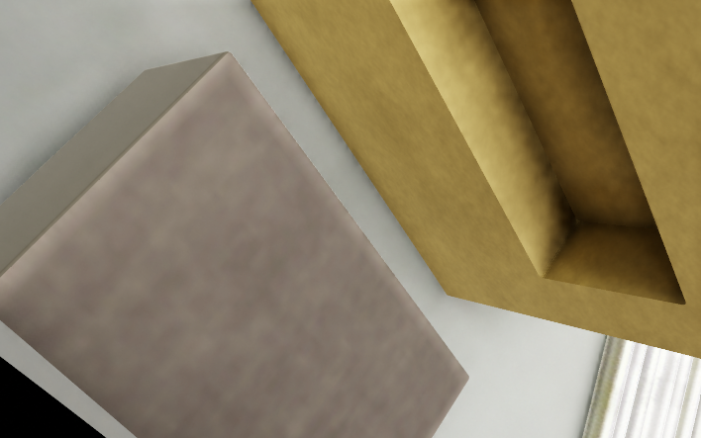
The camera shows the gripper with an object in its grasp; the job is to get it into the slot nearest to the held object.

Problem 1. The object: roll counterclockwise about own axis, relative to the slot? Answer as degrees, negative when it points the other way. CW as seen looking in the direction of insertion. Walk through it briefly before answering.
Across its leading end, its midline runs from (183, 58) to (419, 358)
Matched to the slot, that would run from (182, 58) to (420, 358)
So it's rolled about 0°
Final answer: 0
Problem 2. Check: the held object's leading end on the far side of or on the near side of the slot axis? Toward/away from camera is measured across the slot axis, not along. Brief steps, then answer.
Leading end at (321, 234), slot at (532, 132)
Gap along the axis ≈ 24.8 mm
Pushed straight in, it lands at (408, 132)
Its miss has a component of 74.5 px to the far side
Scale that way ≈ 3.79 px/mm
Offset = 74.5 / 3.79 = 19.7 mm
Final answer: Far side
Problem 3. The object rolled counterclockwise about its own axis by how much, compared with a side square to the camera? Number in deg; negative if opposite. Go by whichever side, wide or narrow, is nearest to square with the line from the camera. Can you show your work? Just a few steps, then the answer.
Across its leading end, its midline runs from (183, 58) to (419, 358)
Square to the camera, that would run from (153, 99) to (489, 369)
So it's rolled about 33° clockwise
Final answer: -33
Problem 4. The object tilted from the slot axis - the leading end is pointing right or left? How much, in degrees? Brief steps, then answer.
Leading end at (321, 234)
30 mm back along its center line: (199, 386)
If it were straight, that would be at (196, 383)
The difference has a component of 4.3 px right
At about 6.94 px/mm, that's 4.3 / 6.94 = 0.6 mm
Its rear end leans asin(0.6 / 30) = 1° that way, so its leading end points left
Final answer: Left, 1 degree
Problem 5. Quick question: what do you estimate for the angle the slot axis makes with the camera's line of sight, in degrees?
51 degrees
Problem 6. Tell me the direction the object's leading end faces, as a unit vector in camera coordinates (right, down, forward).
[0.59, -0.73, 0.35]
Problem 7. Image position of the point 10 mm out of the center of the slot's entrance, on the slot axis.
(497, 180)
